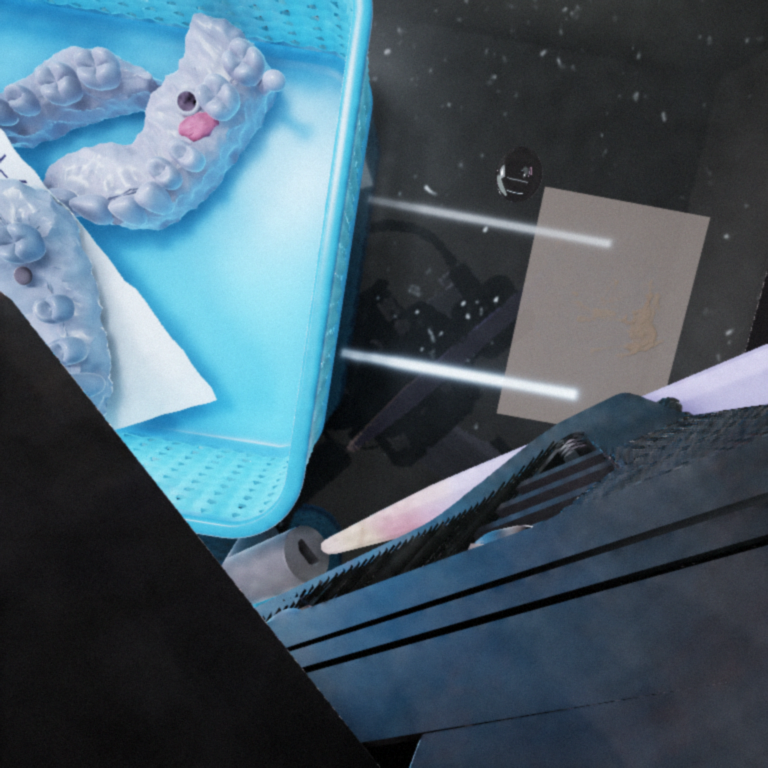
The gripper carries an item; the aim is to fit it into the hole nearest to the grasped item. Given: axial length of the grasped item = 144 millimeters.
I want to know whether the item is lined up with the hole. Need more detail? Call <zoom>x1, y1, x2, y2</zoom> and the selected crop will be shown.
<zoom>290, 480, 430, 620</zoom>
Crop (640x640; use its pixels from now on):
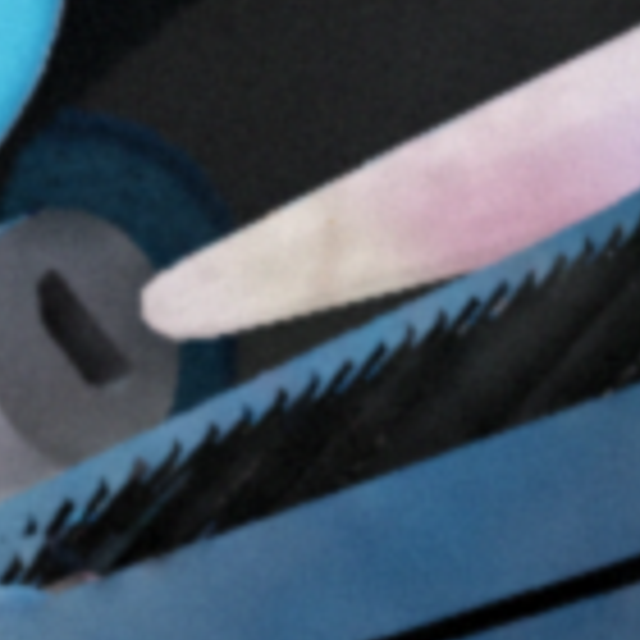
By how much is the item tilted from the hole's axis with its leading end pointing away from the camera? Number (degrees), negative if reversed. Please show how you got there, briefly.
Leading end at (151, 318)
30 mm back along its center line: (534, 171)
If it were straight, that would be at (544, 161)
The difference has a component of 12.5 px toward the camera
At about 13.07 px/mm, that's 12.5 / 13.07 = 1.0 mm
Its back end leans asin(1.0 / 30) = 2° that way, so its leading end points away from the camera
Answer: 2
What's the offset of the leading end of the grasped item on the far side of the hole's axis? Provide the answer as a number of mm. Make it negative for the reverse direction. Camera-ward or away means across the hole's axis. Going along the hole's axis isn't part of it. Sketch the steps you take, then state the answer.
Leading end at (151, 318), hole at (79, 336)
Gap along the axis ≈ 2.7 mm
Pushed straight in, it lands at (120, 331)
Its miss has a component of 40.5 px away from the camera
Scale that way ≈ 13.94 px/mm
Offset = 40.5 / 13.94 = 2.9 mm
Answer: 2.9
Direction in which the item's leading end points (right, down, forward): [-0.68, 0.41, 0.61]
